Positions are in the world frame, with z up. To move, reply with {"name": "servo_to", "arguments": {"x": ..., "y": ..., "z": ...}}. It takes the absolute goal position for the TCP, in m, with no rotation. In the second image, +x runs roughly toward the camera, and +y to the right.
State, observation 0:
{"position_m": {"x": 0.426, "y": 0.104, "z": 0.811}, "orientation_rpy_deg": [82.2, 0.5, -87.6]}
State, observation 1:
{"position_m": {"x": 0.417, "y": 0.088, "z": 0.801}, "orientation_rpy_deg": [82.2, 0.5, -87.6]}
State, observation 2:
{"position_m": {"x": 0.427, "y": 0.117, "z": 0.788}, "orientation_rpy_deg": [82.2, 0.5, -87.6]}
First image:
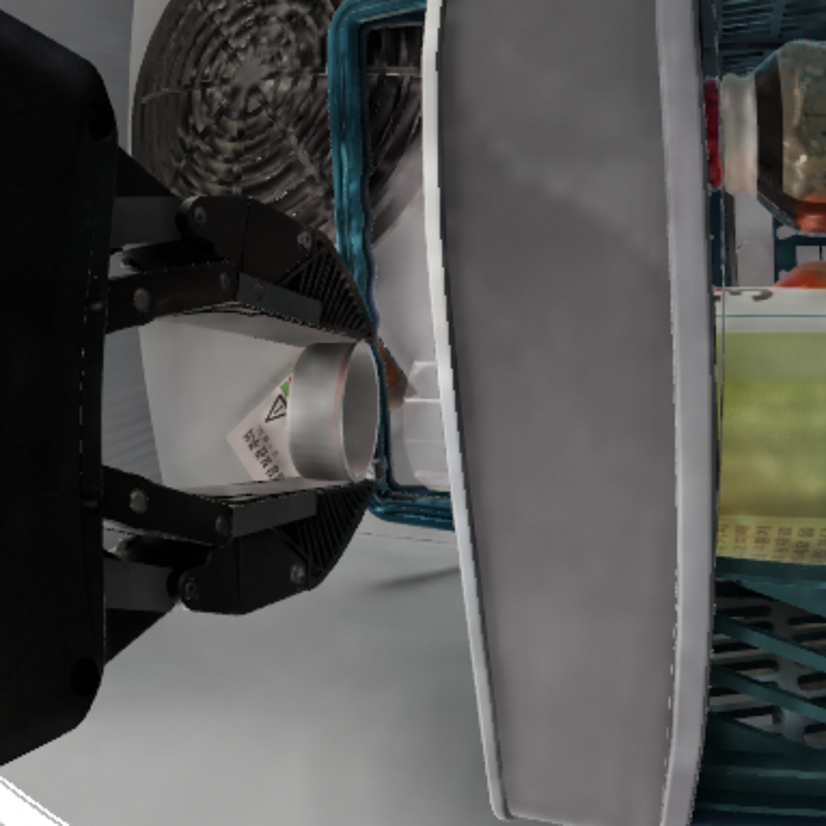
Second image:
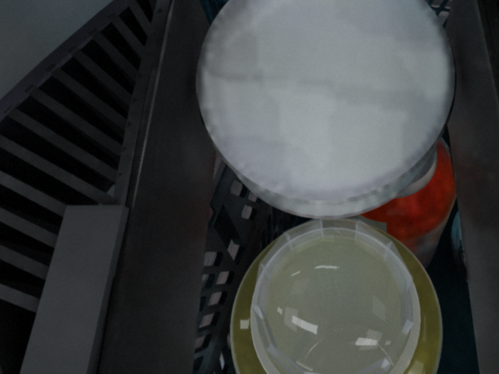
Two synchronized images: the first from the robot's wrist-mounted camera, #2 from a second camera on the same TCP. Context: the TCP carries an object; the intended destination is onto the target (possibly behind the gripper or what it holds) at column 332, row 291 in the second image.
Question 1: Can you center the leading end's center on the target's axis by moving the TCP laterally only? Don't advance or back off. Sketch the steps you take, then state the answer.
Now at {"x": 0.427, "y": 0.117, "z": 0.788}
Move by {"x": 0.023, "y": 0.000, "z": 0.000}
x: 0.427 + 0.023 = 0.450
y: 0.117 + 0.000 = 0.117
z: 0.788 + 0.000 = 0.788
Answer: {"name": "servo_to", "arguments": {"x": 0.450, "y": 0.117, "z": 0.788}}

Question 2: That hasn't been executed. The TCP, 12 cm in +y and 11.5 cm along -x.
{"name": "servo_to", "arguments": {"x": 0.312, "y": 0.237, "z": 0.788}}
